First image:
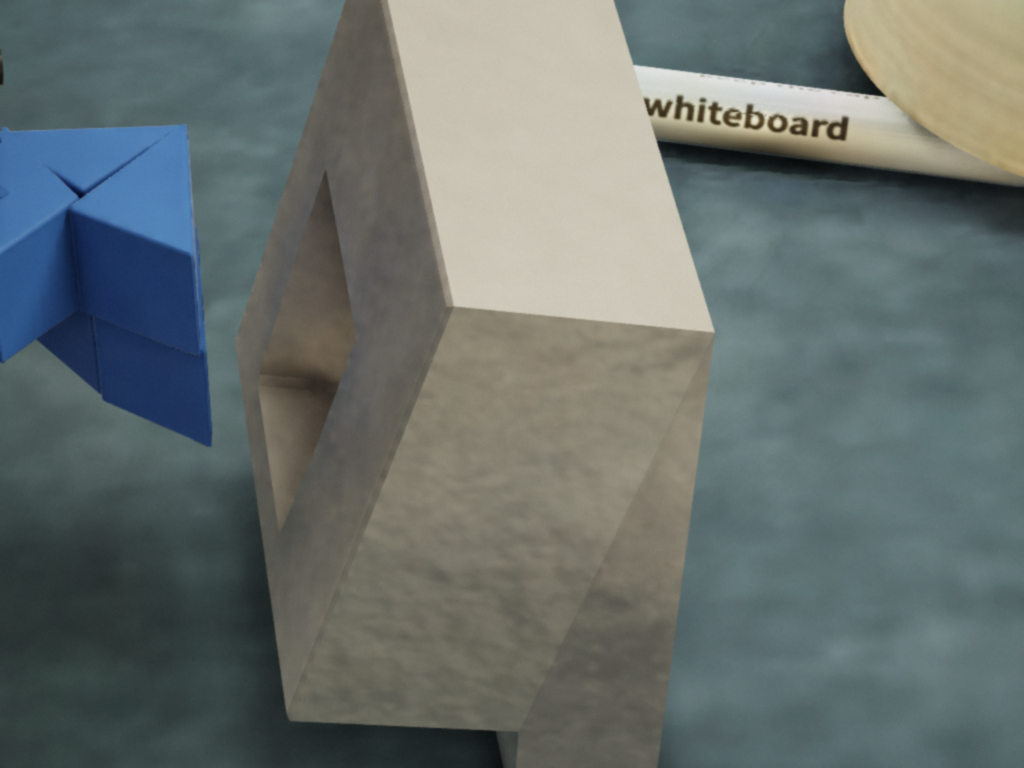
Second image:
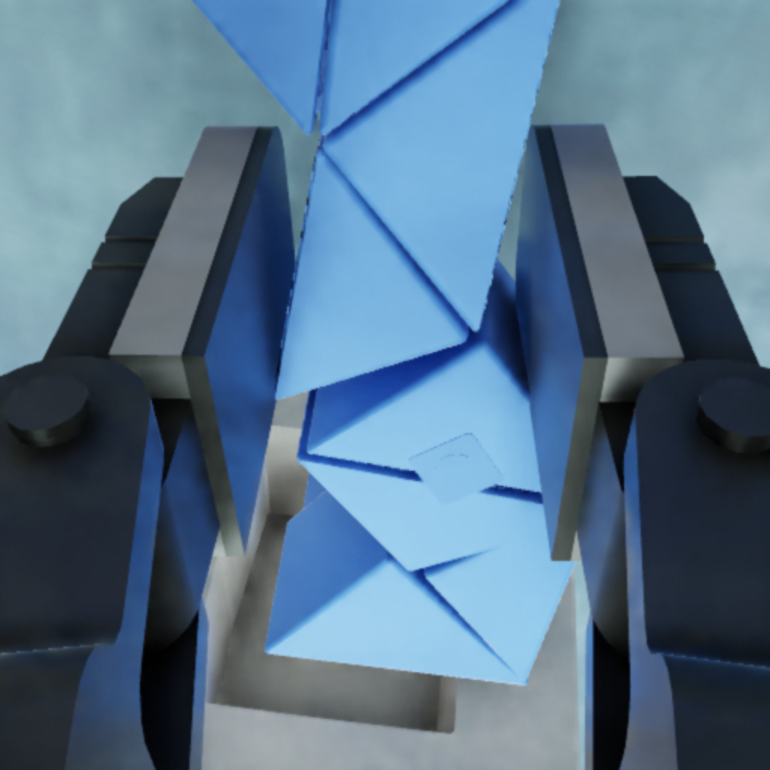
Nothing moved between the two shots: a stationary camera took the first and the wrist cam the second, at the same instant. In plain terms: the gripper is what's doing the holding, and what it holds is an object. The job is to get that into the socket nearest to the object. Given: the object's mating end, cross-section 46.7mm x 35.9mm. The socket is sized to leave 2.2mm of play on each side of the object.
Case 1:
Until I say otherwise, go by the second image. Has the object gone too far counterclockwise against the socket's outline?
Yes
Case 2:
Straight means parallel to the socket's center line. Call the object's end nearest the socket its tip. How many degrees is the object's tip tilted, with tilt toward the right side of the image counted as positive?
-2°
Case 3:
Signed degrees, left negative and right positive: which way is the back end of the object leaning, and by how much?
+2°
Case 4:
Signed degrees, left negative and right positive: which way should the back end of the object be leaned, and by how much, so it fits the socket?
-2°
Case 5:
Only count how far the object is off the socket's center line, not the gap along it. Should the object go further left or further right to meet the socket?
left
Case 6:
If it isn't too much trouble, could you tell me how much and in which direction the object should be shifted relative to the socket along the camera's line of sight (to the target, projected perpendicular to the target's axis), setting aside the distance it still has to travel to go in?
4.9 mm away from the camera
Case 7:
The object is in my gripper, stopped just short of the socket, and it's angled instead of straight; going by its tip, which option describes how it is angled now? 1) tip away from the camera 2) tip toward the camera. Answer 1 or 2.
2
